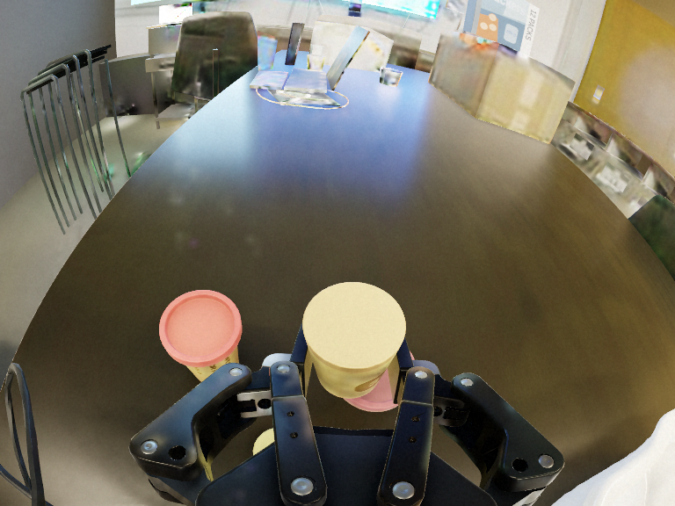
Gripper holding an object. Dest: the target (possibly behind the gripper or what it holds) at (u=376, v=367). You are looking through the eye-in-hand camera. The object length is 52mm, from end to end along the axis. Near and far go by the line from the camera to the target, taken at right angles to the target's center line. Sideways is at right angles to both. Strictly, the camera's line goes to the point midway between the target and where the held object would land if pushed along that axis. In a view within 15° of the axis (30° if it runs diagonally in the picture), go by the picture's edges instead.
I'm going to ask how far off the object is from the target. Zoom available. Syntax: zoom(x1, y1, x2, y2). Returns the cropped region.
zoom(250, 280, 450, 480)
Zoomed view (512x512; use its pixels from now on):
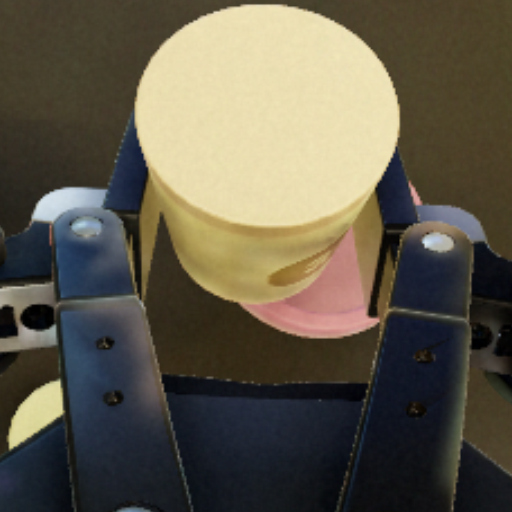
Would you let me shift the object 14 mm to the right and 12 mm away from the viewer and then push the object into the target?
No. Swing the object's tail end 7 degrees to the right and 4 degrees away from the viewer, pivoting on its bottom. Then make that move, and slide it straight in.
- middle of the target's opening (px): (323, 223)
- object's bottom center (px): (253, 227)
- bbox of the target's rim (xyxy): [230, 142, 413, 312]
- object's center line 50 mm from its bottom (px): (267, 111)
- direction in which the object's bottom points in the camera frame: [-0.02, 0.72, 0.70]
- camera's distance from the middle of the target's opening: 19.0 cm
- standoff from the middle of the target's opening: 4 mm
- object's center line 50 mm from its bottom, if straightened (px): (305, 112)
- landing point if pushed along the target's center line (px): (250, 235)
